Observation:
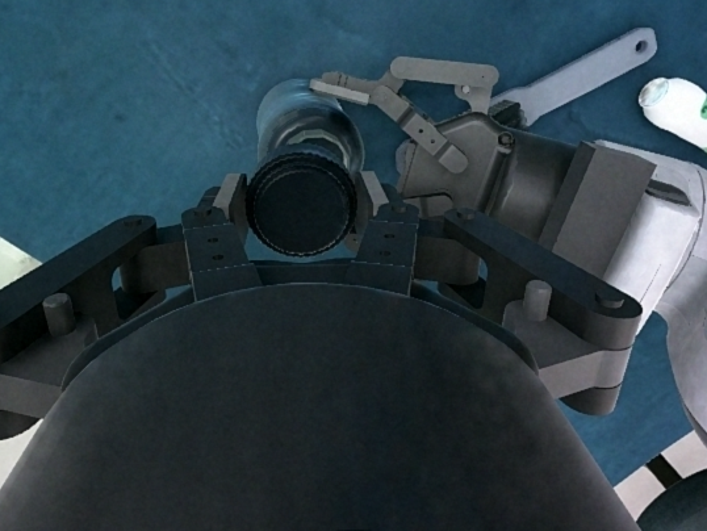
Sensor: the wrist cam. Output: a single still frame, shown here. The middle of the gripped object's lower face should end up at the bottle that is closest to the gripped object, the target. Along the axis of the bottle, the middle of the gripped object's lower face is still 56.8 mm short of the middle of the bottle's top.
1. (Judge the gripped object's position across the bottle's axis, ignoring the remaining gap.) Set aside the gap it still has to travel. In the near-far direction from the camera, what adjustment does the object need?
Move it farther from the camera.
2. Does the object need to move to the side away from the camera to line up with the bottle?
Yes
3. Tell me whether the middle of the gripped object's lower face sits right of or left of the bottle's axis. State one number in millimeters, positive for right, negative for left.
-9
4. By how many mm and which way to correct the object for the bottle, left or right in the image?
9 mm right
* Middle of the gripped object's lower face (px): (301, 193)
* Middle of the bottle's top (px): (315, 169)
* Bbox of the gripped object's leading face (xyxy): [247, 141, 353, 241]
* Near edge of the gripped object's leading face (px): (287, 143)
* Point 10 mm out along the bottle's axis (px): (317, 174)
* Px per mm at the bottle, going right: 2.0
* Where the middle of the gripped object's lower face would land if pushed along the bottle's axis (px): (293, 155)
